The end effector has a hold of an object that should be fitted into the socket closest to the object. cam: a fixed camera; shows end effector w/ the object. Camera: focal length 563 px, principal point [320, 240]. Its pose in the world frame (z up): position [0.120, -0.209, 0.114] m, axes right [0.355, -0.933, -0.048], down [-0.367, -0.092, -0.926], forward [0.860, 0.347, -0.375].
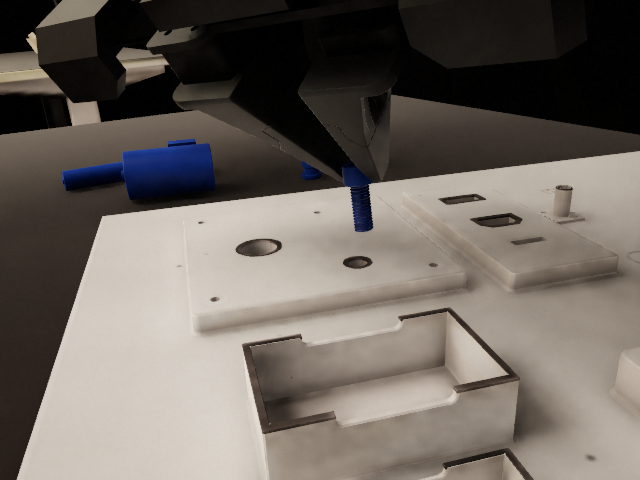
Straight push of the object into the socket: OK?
Not yet. Swing the object's back end 5 deg to the right and 3 deg toward the viewer, pivoting on its lower end. Shift the object 3.1 mm to the left and 6.8 mm toward the viewer. Then slide it straight in.
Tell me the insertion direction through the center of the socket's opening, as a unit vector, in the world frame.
[0.00, 0.00, -1.00]
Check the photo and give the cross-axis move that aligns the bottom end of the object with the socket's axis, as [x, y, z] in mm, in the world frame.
[-7.4, 0.9, 0.0]
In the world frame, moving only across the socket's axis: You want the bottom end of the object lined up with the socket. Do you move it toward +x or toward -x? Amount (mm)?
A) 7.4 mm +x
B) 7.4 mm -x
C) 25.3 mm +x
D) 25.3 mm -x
B
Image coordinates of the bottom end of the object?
[364, 228]
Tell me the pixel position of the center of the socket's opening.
[357, 262]
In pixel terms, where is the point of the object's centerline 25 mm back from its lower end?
[357, 172]
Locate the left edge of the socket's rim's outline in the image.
[347, 262]
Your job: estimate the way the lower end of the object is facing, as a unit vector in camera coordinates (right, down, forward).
[0.13, 0.94, 0.32]
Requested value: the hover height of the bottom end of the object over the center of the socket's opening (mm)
12.5 mm
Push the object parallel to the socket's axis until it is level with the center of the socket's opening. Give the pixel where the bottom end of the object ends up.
[364, 255]
